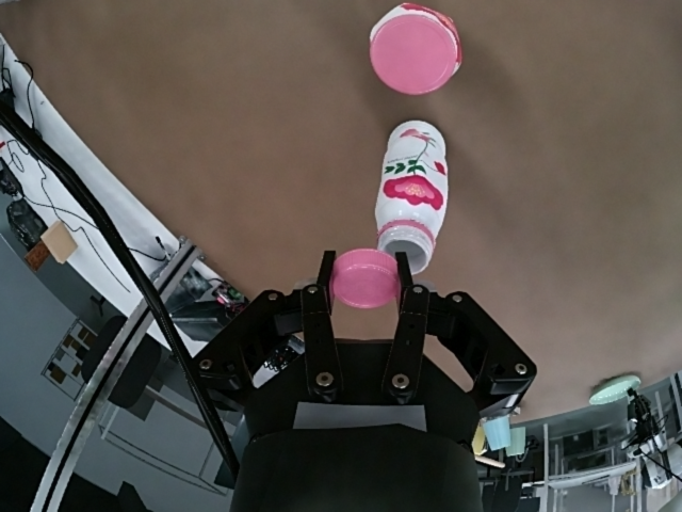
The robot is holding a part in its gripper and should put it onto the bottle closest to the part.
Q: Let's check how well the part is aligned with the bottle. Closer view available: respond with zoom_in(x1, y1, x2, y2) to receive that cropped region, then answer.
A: zoom_in(290, 160, 470, 340)
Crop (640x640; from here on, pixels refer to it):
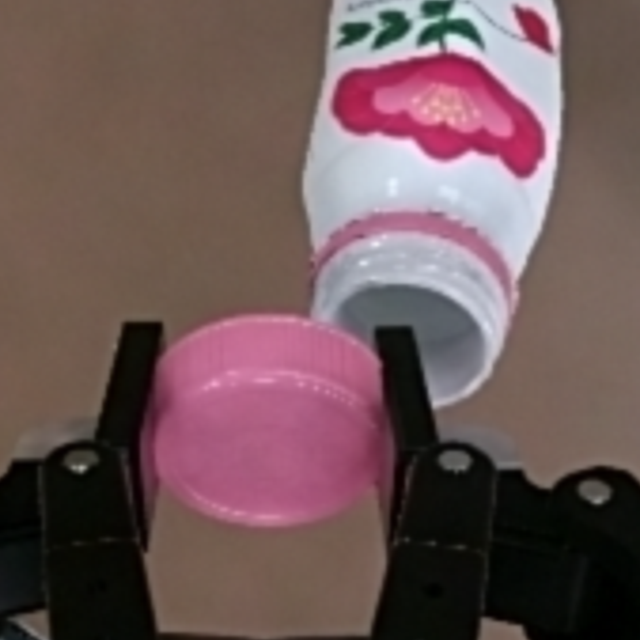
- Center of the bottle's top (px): (404, 347)
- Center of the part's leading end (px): (269, 403)
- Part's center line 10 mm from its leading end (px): (269, 449)
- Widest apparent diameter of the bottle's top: 184 px
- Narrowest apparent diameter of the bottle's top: 134 px
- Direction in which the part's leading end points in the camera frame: [0.06, -0.70, 0.71]
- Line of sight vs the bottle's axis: 44°
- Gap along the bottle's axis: 26.3 mm
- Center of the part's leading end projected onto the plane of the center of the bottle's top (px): (296, 300)

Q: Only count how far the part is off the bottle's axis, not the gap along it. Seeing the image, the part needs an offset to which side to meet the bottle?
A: The right

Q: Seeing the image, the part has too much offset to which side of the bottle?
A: The left

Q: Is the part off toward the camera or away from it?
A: toward

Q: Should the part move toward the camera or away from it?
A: away

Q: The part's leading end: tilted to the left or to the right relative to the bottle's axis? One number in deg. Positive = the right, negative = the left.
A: -11

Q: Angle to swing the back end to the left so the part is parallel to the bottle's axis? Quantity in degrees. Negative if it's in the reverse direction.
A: 11
